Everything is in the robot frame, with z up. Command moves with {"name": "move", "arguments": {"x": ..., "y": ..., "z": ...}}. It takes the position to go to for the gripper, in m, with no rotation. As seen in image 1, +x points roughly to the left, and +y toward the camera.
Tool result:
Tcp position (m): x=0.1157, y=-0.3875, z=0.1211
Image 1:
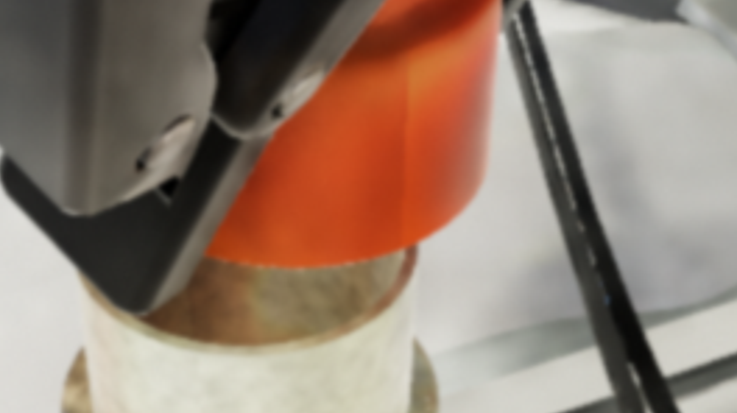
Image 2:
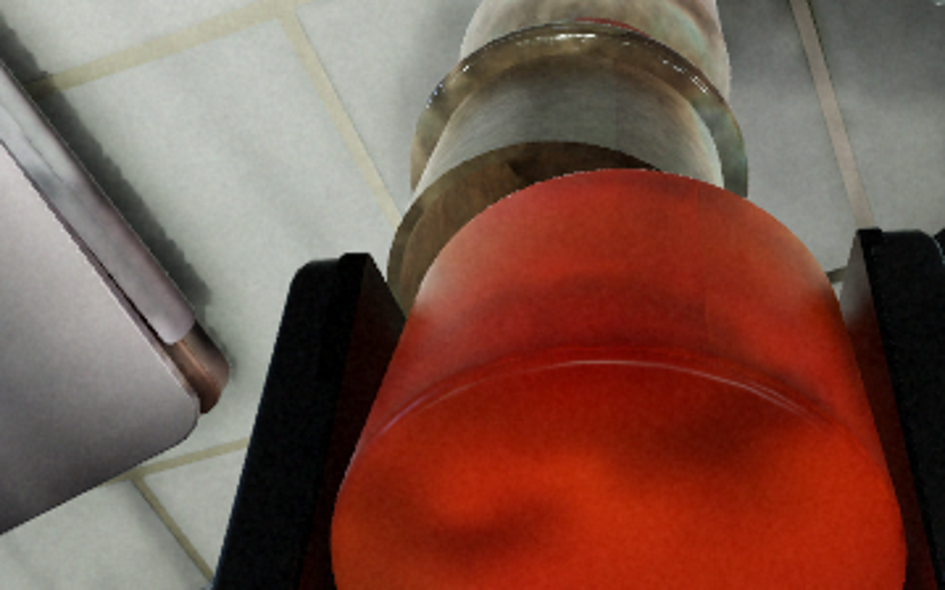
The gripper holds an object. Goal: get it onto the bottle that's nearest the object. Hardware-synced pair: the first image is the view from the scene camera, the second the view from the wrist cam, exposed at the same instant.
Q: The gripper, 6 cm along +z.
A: {"name": "move", "arguments": {"x": 0.1157, "y": -0.3875, "z": 0.1811}}
